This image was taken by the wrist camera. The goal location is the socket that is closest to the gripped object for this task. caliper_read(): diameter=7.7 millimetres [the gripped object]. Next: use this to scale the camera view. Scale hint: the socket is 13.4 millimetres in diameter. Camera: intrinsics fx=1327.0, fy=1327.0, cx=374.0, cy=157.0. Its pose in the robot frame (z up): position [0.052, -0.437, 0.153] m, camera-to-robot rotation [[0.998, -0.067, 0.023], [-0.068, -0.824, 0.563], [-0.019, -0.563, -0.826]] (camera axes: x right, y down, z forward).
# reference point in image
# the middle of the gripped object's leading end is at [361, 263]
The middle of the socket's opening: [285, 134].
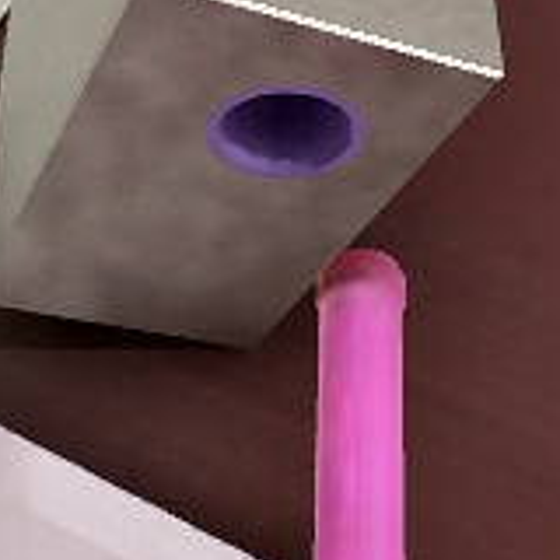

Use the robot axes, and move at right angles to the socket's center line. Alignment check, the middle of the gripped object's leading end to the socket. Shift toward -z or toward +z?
-z
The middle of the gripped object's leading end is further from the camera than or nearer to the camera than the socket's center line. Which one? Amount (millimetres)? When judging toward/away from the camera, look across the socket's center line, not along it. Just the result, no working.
Nearer, 2.5 mm
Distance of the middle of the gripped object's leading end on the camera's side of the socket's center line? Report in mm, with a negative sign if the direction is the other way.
2.5
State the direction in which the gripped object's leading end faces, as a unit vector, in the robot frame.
[0.07, 0.99, 0.08]
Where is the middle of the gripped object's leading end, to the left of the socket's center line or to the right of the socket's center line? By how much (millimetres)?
Right, 6.7 mm
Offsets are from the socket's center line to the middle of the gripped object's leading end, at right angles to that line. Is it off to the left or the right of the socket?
right
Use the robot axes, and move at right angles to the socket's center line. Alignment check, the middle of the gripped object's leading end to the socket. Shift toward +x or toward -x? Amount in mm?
-x, 6.8 mm
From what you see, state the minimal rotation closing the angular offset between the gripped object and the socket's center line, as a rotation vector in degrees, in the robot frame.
[-5, 0, 3]
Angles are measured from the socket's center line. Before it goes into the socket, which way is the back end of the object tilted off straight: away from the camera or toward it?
The back end is tilted 5° away from the camera.
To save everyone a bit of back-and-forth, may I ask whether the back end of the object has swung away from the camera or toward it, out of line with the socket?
Away
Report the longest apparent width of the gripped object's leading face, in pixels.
87 px
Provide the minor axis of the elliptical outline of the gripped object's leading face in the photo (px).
37 px
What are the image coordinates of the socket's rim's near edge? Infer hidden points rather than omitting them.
[282, 92]
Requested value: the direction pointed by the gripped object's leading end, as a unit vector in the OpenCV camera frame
[0.00, -0.87, 0.49]
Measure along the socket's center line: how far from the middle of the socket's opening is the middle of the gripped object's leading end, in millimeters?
16.3 mm
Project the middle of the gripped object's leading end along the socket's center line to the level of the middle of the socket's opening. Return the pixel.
[353, 117]
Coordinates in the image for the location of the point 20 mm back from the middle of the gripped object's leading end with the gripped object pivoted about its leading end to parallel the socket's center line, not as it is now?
[372, 477]
